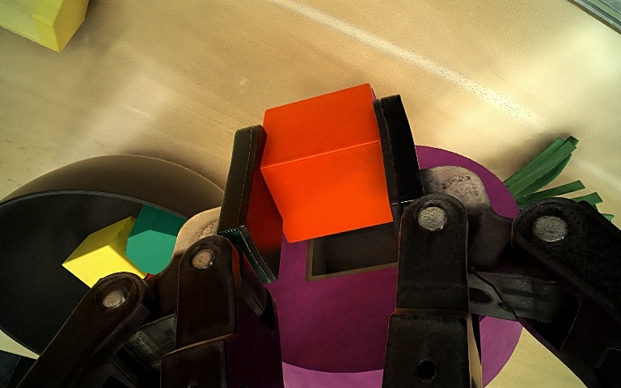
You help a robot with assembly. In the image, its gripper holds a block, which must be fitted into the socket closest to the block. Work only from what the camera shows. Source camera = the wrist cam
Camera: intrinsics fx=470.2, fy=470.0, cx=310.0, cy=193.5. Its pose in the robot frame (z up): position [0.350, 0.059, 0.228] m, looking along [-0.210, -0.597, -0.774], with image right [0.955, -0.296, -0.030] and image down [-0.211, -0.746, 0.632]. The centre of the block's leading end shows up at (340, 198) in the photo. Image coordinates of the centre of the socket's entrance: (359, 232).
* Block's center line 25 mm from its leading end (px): (318, 129)
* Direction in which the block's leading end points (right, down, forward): [0.28, 0.75, 0.60]
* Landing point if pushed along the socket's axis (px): (360, 253)
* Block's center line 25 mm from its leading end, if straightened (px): (317, 130)
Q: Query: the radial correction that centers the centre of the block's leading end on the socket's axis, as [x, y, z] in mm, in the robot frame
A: [0.5, 0.0, -10.2]
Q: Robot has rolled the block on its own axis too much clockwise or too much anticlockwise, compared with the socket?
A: anticlockwise
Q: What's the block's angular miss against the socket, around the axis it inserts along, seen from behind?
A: 2.9 degrees counterclockwise
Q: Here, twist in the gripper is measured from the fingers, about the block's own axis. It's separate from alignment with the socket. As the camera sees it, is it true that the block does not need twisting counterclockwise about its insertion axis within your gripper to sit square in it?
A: Yes
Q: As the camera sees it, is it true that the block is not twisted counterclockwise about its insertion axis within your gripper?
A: No
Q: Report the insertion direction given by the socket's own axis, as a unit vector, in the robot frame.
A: [0.00, -1.00, 0.00]
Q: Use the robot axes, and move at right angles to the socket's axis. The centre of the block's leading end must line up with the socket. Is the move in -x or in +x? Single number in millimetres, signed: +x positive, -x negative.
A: 0.5
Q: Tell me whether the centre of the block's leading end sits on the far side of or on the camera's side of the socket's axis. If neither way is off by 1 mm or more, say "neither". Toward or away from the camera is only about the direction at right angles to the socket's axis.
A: Camera's side
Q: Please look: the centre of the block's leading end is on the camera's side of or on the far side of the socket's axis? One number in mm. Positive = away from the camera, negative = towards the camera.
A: -10.0
